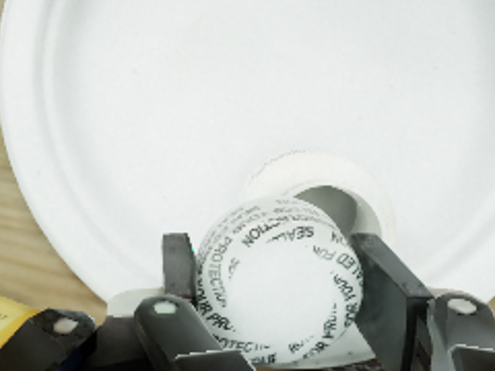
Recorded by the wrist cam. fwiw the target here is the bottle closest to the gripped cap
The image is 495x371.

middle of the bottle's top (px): (327, 238)
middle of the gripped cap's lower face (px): (270, 261)
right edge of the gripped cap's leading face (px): (344, 259)
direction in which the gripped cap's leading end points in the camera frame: [0.00, -0.32, 0.95]
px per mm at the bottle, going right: 3.8
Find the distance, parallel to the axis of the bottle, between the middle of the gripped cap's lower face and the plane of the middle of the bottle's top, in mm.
Can't tell exactly when looking along the axis: probably 0 to 19 mm. A look from the side would settle it.
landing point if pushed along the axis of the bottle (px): (269, 257)
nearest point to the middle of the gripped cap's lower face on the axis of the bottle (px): (330, 242)
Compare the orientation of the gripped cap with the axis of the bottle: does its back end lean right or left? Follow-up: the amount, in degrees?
right, 7°
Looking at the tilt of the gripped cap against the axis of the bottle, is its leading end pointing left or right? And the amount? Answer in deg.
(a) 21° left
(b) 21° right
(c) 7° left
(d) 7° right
c
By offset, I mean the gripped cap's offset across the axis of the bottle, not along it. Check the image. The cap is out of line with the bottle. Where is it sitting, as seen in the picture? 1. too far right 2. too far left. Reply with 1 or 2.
2
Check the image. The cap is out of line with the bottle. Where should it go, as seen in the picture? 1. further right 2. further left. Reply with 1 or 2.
1
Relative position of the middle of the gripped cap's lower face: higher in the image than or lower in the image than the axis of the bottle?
lower
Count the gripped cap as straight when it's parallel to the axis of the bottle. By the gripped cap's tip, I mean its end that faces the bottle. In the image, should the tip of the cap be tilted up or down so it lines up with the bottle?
down
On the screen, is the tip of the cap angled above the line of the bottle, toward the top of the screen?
Yes
